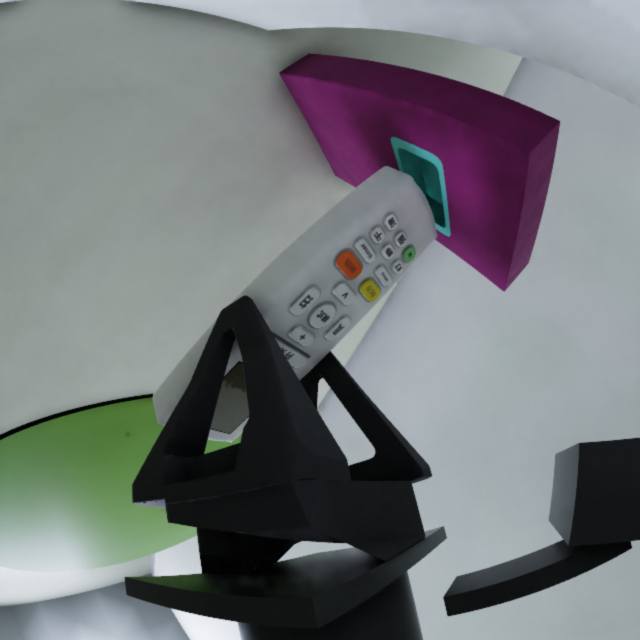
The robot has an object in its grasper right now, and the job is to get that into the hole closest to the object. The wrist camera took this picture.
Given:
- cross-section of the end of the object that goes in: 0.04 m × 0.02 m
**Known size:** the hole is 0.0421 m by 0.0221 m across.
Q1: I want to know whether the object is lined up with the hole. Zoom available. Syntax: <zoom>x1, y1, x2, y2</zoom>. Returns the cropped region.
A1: <zoom>170, 90, 490, 410</zoom>
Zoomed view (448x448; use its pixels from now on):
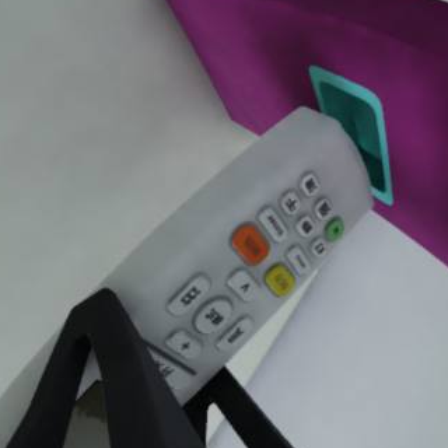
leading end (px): [345, 151]
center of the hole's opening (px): [355, 139]
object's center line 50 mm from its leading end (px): [233, 260]
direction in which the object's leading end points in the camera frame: [0.71, -0.70, -0.10]
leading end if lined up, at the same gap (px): [344, 149]
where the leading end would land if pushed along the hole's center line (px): [355, 142]
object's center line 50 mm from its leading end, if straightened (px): [230, 256]

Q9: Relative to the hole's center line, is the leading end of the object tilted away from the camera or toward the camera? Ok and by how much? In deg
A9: toward, 4°

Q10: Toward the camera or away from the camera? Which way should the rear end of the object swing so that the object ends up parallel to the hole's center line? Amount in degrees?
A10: toward, 4°

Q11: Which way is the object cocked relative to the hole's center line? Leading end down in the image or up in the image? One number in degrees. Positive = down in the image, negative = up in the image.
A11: -2

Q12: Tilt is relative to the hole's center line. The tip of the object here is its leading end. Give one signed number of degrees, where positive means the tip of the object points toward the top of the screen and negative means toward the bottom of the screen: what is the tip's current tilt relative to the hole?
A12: 2

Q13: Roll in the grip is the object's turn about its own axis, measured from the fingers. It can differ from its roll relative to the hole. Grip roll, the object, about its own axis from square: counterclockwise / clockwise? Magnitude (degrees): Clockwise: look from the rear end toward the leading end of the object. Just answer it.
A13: clockwise, 1°

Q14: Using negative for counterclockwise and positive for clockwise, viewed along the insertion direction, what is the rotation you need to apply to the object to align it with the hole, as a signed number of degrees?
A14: +9°

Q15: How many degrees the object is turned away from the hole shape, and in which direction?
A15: 9° counterclockwise
